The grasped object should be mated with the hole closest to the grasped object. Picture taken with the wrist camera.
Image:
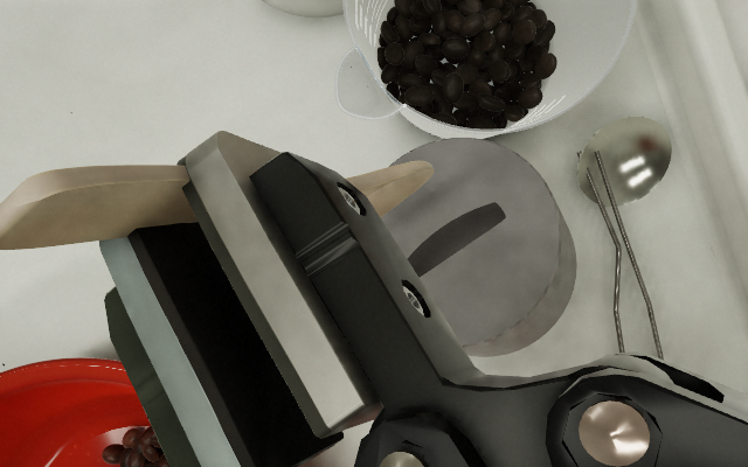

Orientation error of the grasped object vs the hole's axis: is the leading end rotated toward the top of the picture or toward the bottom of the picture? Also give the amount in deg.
up, 16°
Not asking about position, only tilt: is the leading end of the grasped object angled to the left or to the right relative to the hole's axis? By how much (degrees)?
left, 3°
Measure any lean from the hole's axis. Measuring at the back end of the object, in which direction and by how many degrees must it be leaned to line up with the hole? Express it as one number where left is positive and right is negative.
+3°
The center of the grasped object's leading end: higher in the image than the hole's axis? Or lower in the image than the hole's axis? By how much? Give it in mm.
higher, 5.5 mm
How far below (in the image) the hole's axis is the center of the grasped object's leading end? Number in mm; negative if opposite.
-5.5
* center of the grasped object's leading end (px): (398, 199)
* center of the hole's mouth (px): (450, 239)
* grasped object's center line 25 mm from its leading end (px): (369, 199)
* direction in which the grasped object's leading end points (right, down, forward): [0.30, -0.05, 0.95]
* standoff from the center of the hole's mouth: 27.5 mm
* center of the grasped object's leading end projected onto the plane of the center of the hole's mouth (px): (428, 223)
